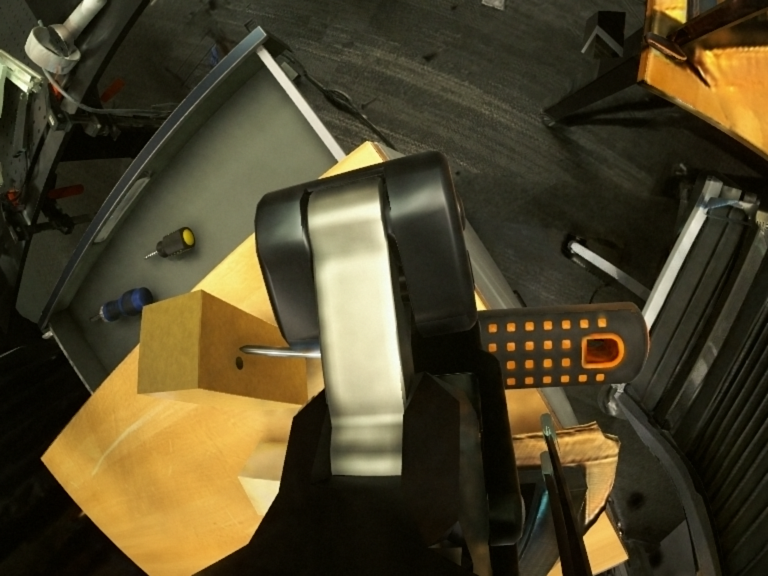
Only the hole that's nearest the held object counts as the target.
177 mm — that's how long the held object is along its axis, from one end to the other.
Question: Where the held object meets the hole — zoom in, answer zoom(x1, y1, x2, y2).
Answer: zoom(210, 300, 310, 400)
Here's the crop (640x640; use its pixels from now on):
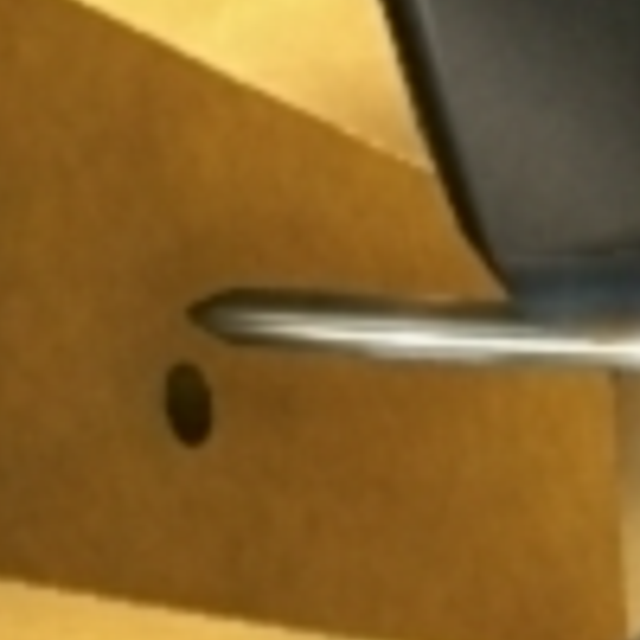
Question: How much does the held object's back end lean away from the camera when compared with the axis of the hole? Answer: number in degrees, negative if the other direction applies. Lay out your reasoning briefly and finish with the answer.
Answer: If it were straight, the held object would be seen about 54° from end-on
It's seen about 48° from end-on
Its back end leans 54 - 48 = 6° towards the camera, so its leading end points away from the camera
Final answer: -6
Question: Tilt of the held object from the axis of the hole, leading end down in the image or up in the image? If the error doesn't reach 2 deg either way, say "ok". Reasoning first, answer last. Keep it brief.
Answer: Leading end at (194, 314)
20 mm back along its center line: (395, 319)
If it were straight, that would be at (409, 276)
The difference has a component of 40.7 px down in the image
At about 13.72 px/mm, that's 40.7 / 13.72 = 3.0 mm
Its back end leans asin(3.0 / 20) = 9° that way, so its leading end points up in the image
Final answer: up
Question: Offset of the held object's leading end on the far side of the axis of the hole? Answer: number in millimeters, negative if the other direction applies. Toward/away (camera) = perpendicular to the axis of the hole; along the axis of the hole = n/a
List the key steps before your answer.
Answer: Leading end at (194, 314), hole at (189, 404)
Gap along the axis ≈ 1.5 mm
Pushed straight in, it lands at (178, 317)
Its miss has a component of 4.8 px away from the camera
Scale that way ≈ 7.5 px/mm
Offset = 4.8 / 7.5 = 0.6 mm
Final answer: 0.6
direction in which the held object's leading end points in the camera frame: [-0.93, 0.07, 0.36]
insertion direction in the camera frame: [-0.95, 0.21, 0.23]
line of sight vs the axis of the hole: 54 deg
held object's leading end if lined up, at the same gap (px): (204, 401)
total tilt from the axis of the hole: 11 deg
